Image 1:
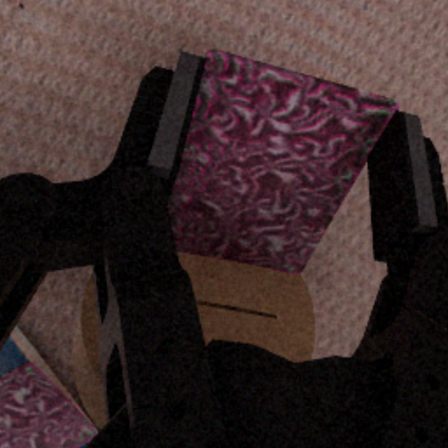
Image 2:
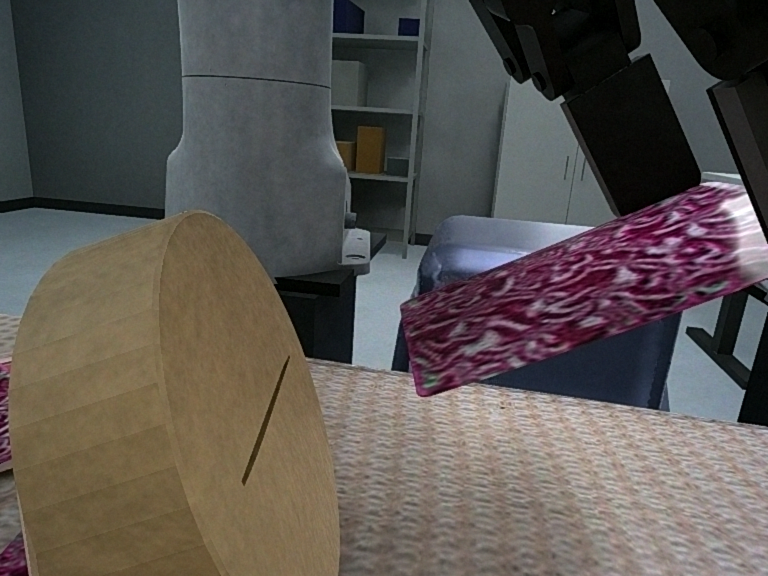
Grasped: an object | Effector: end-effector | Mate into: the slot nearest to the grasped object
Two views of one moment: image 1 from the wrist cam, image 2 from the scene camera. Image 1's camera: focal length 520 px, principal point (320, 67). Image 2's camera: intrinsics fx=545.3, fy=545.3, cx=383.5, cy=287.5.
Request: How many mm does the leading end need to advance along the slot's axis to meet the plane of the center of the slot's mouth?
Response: 33.1 mm
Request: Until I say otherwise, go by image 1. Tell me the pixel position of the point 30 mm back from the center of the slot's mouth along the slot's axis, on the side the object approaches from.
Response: (228, 256)
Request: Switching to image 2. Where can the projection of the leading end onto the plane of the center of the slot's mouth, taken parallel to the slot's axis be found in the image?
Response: (266, 386)
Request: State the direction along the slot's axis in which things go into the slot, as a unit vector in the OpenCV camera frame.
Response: [-0.95, 0.31, 0.06]
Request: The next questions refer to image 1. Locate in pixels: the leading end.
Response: (225, 259)
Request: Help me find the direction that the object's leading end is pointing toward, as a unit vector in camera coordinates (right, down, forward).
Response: [-0.36, 0.77, 0.52]
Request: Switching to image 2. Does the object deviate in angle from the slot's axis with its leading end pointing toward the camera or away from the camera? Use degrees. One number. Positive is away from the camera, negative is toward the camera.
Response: 1.1
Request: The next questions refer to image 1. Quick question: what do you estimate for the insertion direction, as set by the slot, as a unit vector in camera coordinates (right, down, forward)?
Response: [-0.36, 0.80, 0.48]
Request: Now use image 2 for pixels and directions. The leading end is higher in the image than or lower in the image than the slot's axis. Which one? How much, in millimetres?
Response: Higher, 4.6 mm
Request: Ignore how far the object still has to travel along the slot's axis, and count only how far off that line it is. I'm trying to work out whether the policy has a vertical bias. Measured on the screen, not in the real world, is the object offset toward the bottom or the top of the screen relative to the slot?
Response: Top
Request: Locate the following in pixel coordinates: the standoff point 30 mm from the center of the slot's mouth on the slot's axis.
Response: (399, 365)
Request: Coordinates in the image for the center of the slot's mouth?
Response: (271, 405)
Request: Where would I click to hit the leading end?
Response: (406, 341)
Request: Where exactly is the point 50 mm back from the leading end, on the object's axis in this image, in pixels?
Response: (623, 259)
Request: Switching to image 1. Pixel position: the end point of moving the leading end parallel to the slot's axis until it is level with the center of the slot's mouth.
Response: (201, 312)
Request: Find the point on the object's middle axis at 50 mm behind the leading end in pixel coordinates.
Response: (268, 167)
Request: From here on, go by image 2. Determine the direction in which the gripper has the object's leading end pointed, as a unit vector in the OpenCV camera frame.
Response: [-0.93, 0.36, 0.07]
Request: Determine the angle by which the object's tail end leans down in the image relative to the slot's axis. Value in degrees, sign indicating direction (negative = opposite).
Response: -3.1
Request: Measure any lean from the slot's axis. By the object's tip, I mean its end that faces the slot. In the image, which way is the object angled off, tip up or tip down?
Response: Tip down
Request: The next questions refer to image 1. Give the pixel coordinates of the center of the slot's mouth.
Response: (207, 303)
